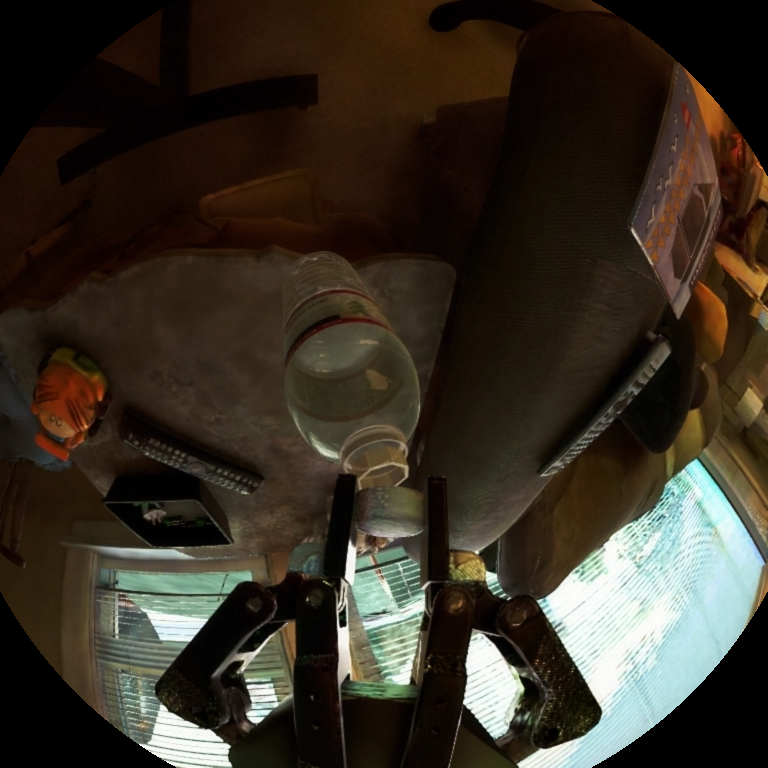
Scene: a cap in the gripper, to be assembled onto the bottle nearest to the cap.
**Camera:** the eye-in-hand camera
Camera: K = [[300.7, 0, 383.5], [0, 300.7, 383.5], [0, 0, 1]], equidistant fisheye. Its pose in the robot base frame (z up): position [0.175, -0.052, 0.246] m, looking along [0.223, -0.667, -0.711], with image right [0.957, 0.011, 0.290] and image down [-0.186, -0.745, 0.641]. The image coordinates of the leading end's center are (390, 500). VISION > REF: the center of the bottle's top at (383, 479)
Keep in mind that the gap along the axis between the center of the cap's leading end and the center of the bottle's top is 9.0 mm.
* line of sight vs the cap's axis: 68°
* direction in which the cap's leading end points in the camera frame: [0.05, -0.71, 0.70]
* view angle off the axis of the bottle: 62°
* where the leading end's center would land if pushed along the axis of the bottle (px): (383, 480)

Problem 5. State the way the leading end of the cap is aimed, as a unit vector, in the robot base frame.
[0.34, 0.07, -0.94]

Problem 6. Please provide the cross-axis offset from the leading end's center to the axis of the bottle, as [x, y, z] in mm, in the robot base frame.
[0.0, 0.9, 0.0]

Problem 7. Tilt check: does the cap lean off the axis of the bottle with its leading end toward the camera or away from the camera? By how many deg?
0°

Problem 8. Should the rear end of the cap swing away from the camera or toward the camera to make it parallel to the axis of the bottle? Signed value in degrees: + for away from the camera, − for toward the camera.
0

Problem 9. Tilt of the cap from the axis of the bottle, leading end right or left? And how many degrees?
20° right

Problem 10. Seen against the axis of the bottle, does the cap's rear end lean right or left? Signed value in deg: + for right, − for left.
-20

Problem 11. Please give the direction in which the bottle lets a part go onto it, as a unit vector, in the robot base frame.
[0.00, 0.00, -1.00]
